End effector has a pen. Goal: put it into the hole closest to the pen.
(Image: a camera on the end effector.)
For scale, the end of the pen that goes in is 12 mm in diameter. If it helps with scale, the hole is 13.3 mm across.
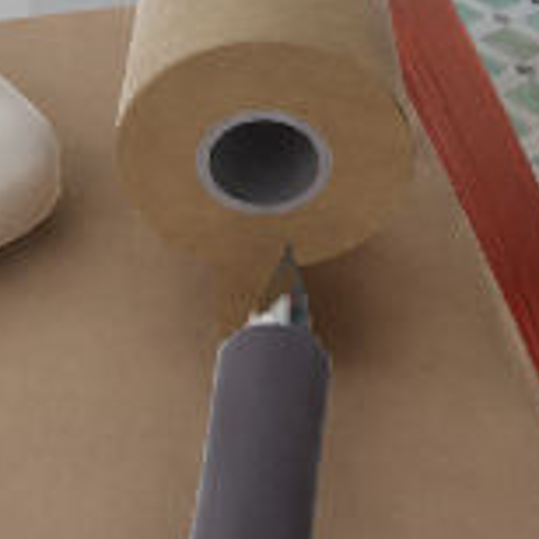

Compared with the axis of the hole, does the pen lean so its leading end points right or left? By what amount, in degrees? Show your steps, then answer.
Leading end at (290, 246)
30 mm back along its center line: (261, 463)
If it were straight, that would be at (293, 446)
The difference has a component of 32.2 px left
At about 10.3 px/mm, that's 32.2 / 10.3 = 3.1 mm
Its rear end leans asin(3.1 / 30) = 6° that way, so its leading end points right
Answer: Right, 6 degrees

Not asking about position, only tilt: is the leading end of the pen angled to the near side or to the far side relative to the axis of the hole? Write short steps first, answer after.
Leading end at (290, 246)
30 mm back along its center line: (261, 463)
If it were straight, that would be at (293, 446)
The difference has a component of 20.4 px to the far side
At about 6.34 px/mm, that's 20.4 / 6.34 = 3.2 mm
Its rear end leans asin(3.2 / 30) = 6° that way, so its leading end points to the near side
Answer: Near side

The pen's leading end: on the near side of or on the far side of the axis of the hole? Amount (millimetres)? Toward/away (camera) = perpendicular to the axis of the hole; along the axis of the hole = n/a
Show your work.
Leading end at (290, 246), hole at (264, 163)
Gap along the axis ≈ 13.9 mm
Pushed straight in, it lands at (288, 176)
Its miss has a component of 12.1 px to the far side
Scale that way ≈ 6.38 px/mm
Offset = 12.1 / 6.38 = 1.9 mm
Answer: Far side, 1.9 mm

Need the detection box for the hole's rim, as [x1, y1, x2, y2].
[208, 119, 319, 205]

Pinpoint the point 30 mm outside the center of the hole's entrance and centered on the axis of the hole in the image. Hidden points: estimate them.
(263, 331)

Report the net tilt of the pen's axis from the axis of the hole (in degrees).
9 degrees
